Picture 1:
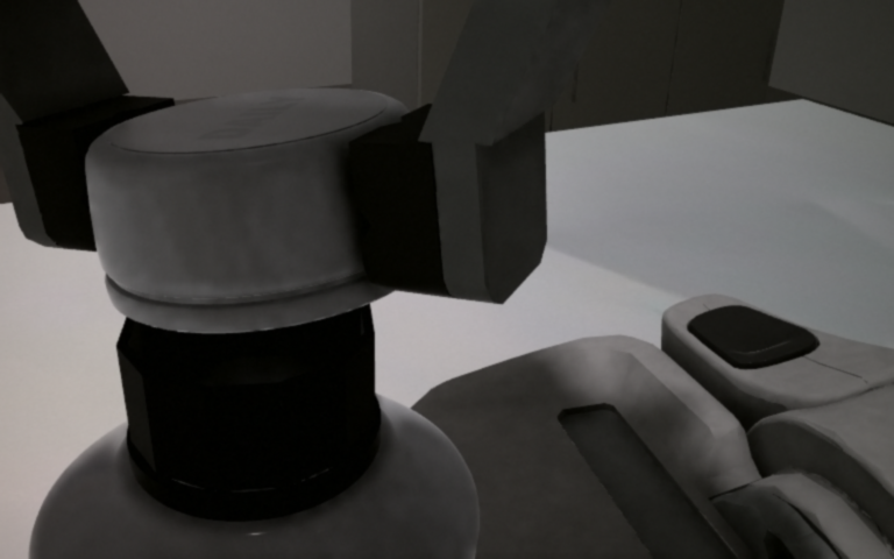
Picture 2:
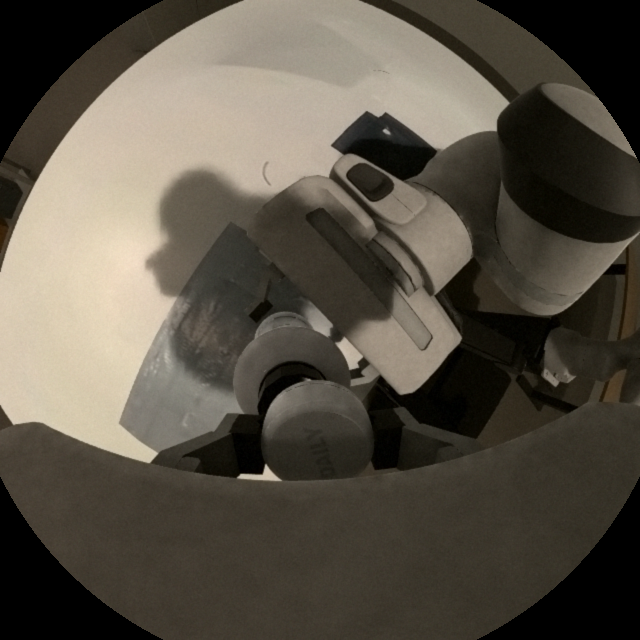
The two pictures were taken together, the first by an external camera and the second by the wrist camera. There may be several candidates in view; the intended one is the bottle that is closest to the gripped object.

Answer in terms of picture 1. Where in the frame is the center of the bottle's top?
x=249, y=322
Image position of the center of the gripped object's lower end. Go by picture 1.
x=275, y=264
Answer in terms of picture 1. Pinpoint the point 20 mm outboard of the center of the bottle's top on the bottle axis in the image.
x=239, y=184
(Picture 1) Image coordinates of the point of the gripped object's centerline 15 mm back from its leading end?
x=256, y=148
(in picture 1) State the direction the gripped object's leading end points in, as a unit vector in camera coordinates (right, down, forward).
[0.08, 0.92, 0.39]
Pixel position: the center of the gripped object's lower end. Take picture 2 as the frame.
x=316, y=426
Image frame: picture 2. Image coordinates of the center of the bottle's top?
x=297, y=411
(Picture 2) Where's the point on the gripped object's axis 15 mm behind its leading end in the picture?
x=317, y=447
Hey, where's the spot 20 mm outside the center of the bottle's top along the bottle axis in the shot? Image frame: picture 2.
x=302, y=435
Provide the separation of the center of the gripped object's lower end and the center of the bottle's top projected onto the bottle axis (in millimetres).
11.3 mm
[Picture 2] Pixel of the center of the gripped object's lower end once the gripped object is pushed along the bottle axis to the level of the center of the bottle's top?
x=312, y=414
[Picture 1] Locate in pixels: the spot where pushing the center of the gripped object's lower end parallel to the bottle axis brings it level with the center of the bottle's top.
x=280, y=341
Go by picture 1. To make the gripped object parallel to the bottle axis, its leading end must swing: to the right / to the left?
Left
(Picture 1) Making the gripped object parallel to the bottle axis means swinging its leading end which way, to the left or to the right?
Left
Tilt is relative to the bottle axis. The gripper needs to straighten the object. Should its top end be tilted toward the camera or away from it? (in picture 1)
toward
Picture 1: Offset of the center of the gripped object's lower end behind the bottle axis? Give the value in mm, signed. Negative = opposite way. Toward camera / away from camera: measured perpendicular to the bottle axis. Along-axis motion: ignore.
-5.7
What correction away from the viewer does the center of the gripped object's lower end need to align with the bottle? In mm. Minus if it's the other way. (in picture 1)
5.7
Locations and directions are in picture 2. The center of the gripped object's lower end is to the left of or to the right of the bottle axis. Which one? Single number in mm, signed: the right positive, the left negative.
6.1
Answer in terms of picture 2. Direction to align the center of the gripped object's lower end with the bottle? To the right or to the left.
Left
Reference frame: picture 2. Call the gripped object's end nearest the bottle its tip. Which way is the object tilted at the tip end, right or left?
Right
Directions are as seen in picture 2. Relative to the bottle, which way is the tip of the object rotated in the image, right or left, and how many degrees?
Right, 7 degrees
